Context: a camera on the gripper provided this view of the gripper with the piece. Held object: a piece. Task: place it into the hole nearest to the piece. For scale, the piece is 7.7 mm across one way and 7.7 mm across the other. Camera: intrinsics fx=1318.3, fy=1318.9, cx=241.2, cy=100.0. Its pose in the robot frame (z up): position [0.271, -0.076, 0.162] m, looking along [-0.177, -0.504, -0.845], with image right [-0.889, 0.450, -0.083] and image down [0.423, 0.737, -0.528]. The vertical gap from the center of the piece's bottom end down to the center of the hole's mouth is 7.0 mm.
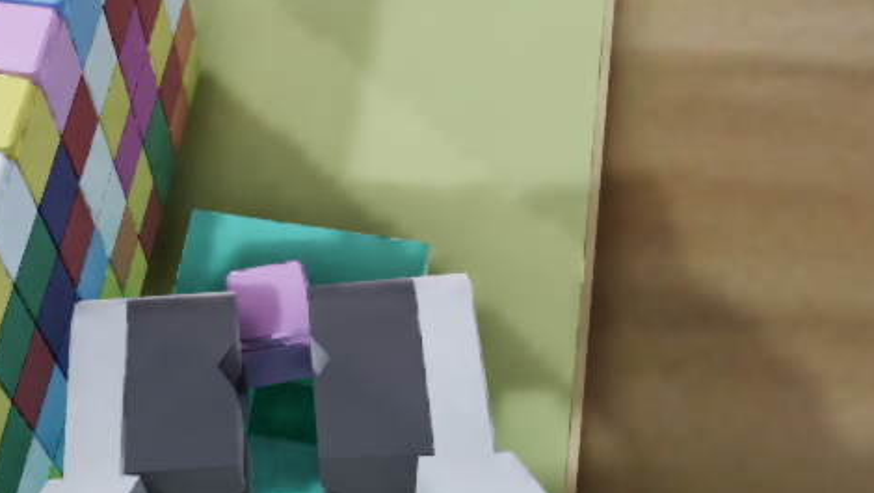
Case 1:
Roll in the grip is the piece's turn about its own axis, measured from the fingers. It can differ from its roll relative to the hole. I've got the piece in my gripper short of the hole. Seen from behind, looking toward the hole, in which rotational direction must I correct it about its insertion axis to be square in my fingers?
Clockwise
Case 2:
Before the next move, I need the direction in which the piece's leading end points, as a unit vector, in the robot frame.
[0.01, 0.01, -1.00]
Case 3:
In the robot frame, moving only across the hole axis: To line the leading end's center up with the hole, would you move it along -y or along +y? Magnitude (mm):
2.8 mm +y
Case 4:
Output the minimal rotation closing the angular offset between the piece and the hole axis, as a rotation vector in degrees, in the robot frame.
[-1, 0, 0]
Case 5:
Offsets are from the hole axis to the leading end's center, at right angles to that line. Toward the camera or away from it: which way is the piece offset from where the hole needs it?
Away
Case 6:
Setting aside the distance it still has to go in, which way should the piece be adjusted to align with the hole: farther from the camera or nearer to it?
Nearer
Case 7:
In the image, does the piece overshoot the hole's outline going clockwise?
No.
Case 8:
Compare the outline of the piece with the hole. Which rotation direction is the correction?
Clockwise
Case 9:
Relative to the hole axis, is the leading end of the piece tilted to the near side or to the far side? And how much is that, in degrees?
0.9° to the near side
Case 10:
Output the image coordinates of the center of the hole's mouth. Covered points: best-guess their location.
(284, 399)
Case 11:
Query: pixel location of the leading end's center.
(277, 347)
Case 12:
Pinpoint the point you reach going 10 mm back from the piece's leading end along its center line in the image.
(271, 306)
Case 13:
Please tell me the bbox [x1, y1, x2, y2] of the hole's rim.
[236, 354, 331, 445]
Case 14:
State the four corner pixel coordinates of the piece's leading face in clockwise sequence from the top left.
(233, 318), (307, 305), (322, 375), (245, 390)
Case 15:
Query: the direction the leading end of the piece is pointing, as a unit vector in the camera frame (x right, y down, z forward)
[0.08, 0.54, 0.84]
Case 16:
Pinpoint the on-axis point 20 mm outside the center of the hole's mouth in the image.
(272, 324)
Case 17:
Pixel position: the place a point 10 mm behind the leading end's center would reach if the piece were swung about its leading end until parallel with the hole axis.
(270, 307)
